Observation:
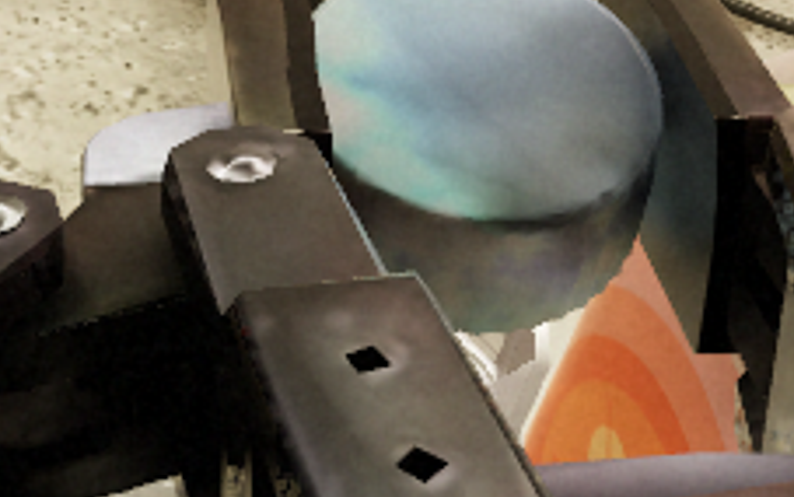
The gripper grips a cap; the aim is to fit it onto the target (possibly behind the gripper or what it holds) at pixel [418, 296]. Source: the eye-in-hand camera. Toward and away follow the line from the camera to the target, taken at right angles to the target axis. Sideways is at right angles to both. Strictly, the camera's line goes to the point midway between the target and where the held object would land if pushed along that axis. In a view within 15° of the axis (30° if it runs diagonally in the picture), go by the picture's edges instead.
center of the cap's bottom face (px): (457, 187)
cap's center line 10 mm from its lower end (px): (469, 113)
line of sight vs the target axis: 49°
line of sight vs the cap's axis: 41°
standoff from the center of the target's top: 13.4 mm
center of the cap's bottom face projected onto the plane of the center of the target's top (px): (416, 292)
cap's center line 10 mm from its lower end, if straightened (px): (490, 102)

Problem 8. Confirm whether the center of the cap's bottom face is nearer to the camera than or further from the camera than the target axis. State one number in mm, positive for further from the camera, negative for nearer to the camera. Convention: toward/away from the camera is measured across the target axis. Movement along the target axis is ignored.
0.3

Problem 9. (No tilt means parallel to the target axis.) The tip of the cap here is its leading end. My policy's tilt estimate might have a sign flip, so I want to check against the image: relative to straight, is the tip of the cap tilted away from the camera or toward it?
The tip is tilted away from the camera.

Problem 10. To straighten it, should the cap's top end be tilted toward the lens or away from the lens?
Away from the lens, 13 degrees.

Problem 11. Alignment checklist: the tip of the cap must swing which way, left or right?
left

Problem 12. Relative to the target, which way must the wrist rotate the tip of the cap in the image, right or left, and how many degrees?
Left, 8 degrees
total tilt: 15°
